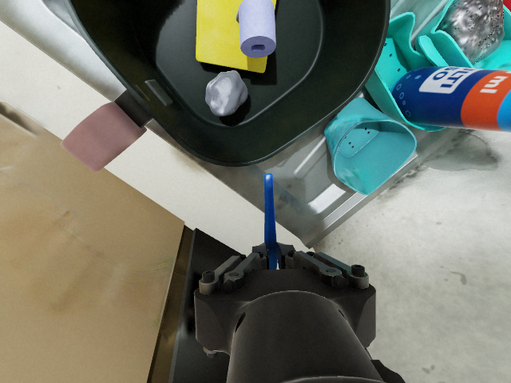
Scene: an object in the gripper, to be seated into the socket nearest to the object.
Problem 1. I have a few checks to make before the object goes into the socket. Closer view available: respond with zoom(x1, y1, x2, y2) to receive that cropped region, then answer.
zoom(140, 0, 390, 250)
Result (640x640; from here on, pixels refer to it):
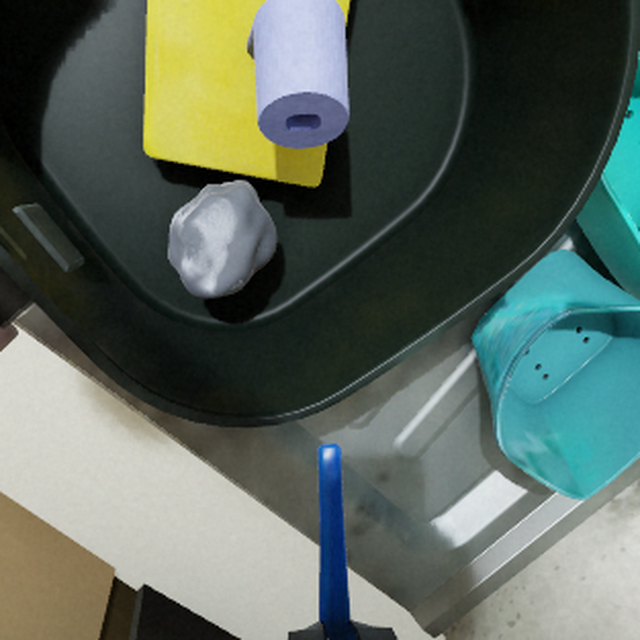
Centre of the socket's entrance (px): [303, 122]
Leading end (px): [328, 443]
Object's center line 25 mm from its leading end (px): [331, 507]
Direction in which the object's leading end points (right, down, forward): [-0.05, -0.99, -0.12]
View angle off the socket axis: 59°
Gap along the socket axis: 120 mm
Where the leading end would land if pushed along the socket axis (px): [314, 127]
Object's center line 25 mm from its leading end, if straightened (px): [331, 508]
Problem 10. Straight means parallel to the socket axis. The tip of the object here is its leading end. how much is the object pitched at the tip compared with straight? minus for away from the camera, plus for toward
+5°
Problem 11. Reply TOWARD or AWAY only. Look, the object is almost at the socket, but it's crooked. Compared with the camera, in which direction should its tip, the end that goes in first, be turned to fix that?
AWAY
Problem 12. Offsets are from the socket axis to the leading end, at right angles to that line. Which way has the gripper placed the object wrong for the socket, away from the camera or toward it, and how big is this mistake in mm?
Away from the camera, 4 mm.
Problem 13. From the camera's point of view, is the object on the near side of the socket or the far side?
The far side.
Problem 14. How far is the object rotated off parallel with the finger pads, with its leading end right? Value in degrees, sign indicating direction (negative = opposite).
0
